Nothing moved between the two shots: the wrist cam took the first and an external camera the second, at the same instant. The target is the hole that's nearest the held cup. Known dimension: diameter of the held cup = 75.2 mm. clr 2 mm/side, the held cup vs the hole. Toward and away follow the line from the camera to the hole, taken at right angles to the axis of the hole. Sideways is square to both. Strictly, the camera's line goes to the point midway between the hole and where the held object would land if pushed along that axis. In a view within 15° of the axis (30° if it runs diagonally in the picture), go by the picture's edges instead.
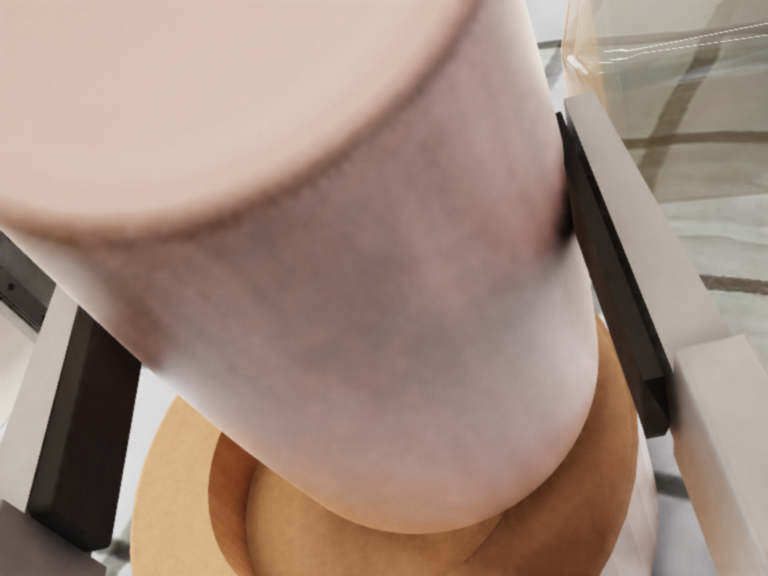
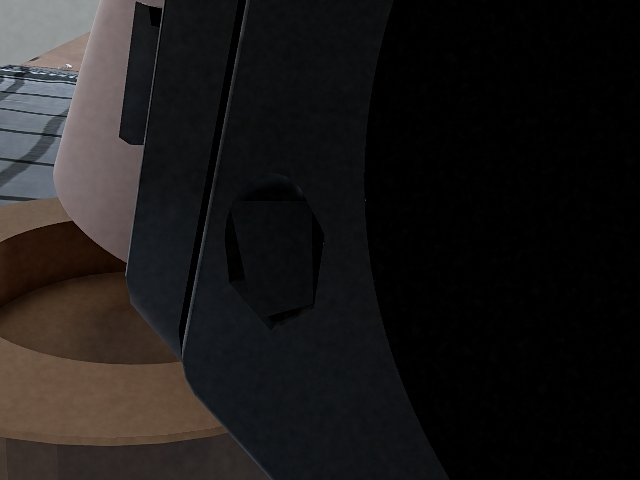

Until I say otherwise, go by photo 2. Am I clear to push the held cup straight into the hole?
No. Tilt the held cup's rear end 13 degrees left and 13 degrees away from the camera, pivoting on its lower end. Move the held cup 13.6 mm left and 16.1 mm towards the camera. Then push it straight in.
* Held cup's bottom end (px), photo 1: (419, 354)
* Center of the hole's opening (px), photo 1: (360, 437)
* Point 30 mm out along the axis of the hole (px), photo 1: (304, 362)
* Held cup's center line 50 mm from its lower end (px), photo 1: (355, 248)
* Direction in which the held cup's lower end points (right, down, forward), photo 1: [0.25, 0.42, 0.87]
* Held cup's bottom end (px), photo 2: (202, 203)
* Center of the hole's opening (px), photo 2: (144, 273)
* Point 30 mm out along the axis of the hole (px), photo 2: (149, 156)
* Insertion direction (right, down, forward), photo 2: [-0.14, 0.92, 0.37]
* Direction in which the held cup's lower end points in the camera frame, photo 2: [-0.39, 0.78, 0.49]
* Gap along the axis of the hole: 14.0 mm
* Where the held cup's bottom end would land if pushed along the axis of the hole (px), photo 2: (199, 250)
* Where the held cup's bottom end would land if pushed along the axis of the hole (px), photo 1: (439, 389)
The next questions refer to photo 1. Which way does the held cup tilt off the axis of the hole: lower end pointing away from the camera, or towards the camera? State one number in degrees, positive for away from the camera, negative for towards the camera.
+18
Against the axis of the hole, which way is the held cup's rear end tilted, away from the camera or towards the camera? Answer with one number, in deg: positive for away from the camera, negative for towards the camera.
-18
